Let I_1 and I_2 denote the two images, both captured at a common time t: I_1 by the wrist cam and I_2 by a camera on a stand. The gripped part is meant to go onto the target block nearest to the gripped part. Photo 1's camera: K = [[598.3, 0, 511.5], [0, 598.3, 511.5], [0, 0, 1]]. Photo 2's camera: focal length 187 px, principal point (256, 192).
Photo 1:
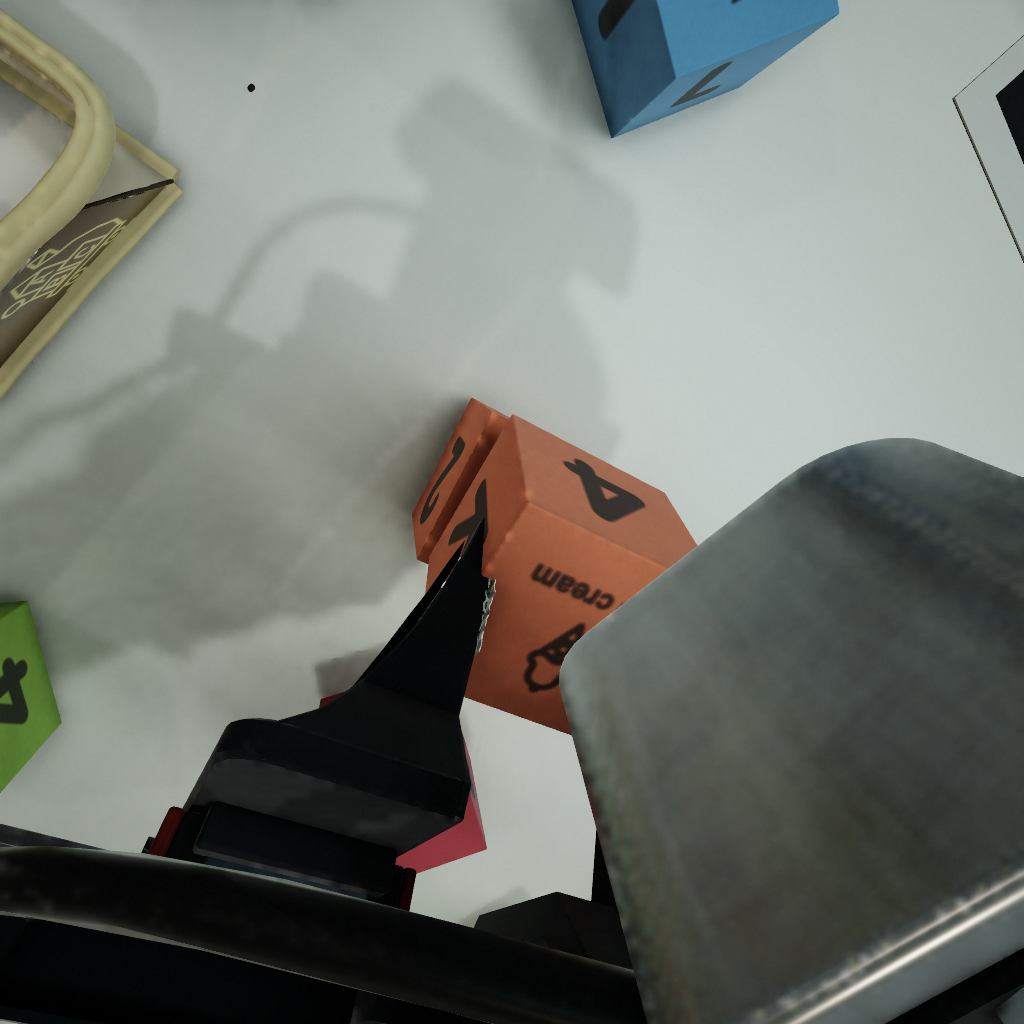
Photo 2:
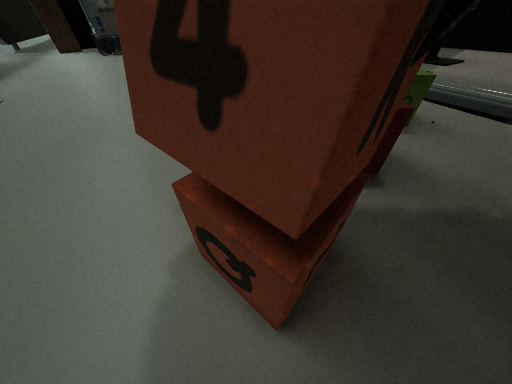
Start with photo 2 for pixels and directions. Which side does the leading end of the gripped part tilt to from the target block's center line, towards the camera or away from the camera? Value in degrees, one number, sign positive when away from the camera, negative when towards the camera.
-12
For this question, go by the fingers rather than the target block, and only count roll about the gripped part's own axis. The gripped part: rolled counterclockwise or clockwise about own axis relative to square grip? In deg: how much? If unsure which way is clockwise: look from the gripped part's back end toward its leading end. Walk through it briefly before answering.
Across its leading end, its midline runs from (210, 126) to (346, 188)
Square in the fingers, that would run from (210, 126) to (346, 188)
So it's rolled about 0°
=> 0°
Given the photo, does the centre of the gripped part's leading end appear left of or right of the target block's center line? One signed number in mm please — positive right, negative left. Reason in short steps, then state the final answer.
Leading end at (263, 151), target block at (272, 179)
Gap along the axis ≈ 12.0 mm
Pushed straight on, it lands at (262, 182)
Its miss has a component of 9.4 px left
Scale that way ≈ 2.93 px/mm
Offset = 9.4 / 2.93 = 3.2 mm
=> -3.2
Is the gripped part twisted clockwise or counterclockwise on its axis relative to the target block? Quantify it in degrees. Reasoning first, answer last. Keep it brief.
Across its leading end, its midline runs from (210, 126) to (346, 188)
Matched to the target block, that would run from (210, 126) to (345, 188)
So it's rolled about 0°
=> 0°
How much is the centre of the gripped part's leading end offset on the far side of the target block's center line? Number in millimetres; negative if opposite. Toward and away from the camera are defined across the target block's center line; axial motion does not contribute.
-1.8
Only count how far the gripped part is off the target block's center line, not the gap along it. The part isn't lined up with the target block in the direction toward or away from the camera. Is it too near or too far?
Too near
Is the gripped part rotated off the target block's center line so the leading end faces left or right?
left
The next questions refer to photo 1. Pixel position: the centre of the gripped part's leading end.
(545, 525)
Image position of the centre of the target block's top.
(526, 521)
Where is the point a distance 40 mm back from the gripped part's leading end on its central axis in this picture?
(563, 613)
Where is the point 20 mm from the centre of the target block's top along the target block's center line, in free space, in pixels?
(541, 542)
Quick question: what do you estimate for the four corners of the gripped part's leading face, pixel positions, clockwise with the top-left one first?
(512, 412), (665, 492), (572, 617), (428, 556)
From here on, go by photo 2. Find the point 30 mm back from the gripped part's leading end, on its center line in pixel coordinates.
(291, 15)
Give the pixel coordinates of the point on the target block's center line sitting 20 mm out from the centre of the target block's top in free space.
(276, 122)
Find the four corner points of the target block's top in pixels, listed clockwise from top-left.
(168, 183), (262, 132), (371, 174), (294, 286)
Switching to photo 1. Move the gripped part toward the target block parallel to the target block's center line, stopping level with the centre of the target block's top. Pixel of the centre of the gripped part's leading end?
(535, 513)
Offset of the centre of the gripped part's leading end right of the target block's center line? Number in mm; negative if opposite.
2.9
